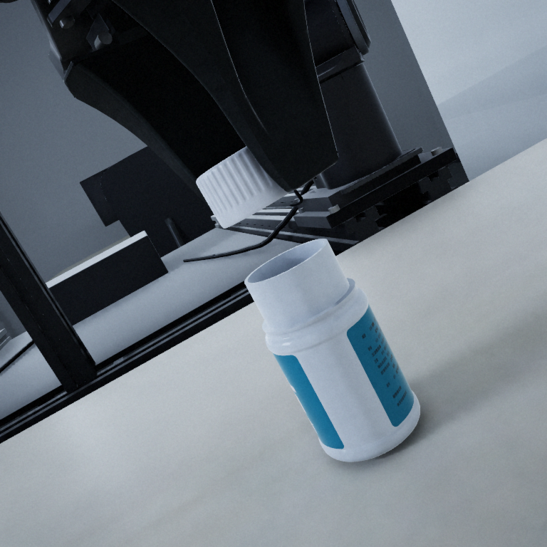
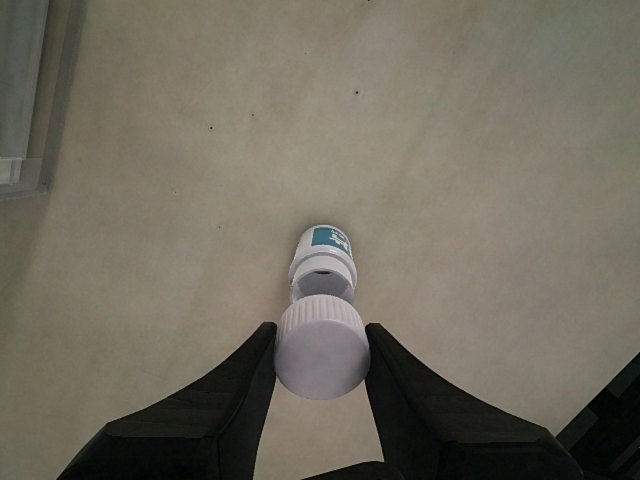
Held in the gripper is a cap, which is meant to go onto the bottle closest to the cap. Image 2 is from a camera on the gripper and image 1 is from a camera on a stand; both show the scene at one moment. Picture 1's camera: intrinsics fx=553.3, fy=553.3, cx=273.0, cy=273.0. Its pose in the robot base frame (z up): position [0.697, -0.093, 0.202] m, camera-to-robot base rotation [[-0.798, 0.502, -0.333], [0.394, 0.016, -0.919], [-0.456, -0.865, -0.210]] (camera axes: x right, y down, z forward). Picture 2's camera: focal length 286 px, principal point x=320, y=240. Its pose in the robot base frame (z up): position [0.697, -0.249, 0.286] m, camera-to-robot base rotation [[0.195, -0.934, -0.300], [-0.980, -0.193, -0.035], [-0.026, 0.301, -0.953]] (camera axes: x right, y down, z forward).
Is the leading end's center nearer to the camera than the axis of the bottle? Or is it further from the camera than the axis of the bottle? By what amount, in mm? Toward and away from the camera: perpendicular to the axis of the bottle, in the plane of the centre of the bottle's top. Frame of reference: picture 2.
5.2 mm further
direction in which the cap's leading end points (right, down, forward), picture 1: [0.50, 0.85, 0.17]
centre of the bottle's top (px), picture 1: x=285, y=261
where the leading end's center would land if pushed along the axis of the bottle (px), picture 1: x=296, y=253
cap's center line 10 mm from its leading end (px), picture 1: x=254, y=174
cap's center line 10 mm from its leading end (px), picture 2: x=321, y=348
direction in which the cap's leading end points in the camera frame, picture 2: [-0.04, -0.28, 0.96]
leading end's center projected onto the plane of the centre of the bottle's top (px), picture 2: x=321, y=307
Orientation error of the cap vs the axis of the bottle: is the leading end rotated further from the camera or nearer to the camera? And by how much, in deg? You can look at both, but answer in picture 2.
1° further
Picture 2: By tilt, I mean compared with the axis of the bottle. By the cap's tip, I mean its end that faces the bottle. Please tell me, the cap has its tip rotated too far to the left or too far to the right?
Too far to the left.
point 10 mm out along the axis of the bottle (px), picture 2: x=321, y=309
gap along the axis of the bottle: 19.6 mm
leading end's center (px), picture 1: x=270, y=201
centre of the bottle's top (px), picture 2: x=321, y=298
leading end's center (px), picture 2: x=320, y=332
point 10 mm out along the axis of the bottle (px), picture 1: x=271, y=234
